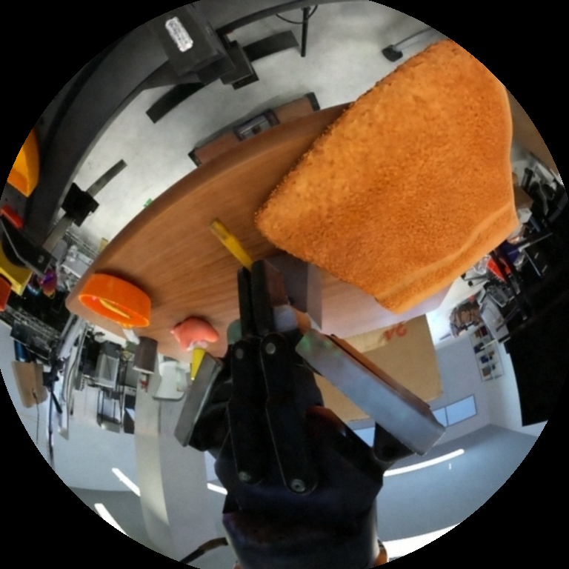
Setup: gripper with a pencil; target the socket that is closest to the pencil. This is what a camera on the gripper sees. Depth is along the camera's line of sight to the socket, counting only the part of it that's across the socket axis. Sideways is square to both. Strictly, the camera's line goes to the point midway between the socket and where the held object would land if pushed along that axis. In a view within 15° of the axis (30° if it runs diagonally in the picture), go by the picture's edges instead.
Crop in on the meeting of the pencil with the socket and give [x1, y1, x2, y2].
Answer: [240, 240, 340, 340]
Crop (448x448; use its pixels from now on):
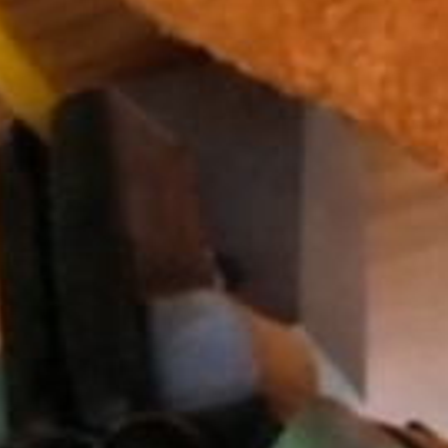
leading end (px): (219, 292)
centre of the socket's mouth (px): (221, 274)
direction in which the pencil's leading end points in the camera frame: [0.49, 0.57, 0.66]
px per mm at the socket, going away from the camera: 5.6
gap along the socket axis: 1 mm
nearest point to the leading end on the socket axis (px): (217, 270)
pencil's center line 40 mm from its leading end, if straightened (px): (79, 142)
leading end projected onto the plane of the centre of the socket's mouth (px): (223, 296)
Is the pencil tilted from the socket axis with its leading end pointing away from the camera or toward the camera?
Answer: toward
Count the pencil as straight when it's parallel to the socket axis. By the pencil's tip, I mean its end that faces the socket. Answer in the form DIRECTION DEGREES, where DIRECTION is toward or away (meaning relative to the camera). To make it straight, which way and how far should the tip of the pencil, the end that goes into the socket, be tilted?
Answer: away 10
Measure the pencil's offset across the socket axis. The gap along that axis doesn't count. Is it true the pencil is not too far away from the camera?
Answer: Yes
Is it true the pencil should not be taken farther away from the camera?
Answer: No
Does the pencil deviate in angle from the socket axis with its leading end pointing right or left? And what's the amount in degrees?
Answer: 0°
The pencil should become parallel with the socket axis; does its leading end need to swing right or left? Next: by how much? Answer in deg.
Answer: 0°
